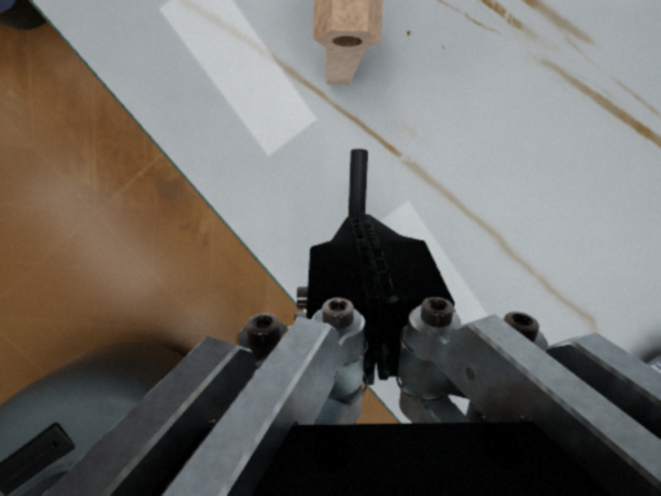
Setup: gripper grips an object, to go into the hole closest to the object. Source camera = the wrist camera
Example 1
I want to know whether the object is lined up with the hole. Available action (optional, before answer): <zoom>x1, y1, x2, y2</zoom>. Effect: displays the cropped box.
<zoom>200, 0, 480, 280</zoom>
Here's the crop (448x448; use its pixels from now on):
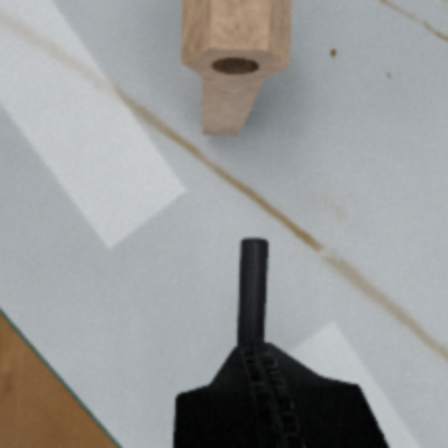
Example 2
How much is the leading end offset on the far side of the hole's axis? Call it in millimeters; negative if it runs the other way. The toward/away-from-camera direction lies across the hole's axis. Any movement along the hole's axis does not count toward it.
-3.4
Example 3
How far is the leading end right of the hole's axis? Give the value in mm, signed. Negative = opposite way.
5.1
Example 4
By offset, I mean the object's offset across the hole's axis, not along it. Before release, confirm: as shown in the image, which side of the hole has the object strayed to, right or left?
Right
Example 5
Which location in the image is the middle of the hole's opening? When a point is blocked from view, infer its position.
(235, 66)
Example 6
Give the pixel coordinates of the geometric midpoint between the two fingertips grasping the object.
(248, 353)
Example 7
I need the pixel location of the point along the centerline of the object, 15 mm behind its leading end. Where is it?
(251, 313)
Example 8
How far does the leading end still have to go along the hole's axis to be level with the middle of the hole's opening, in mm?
33.3 mm
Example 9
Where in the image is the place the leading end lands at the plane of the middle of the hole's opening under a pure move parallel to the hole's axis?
(261, 60)
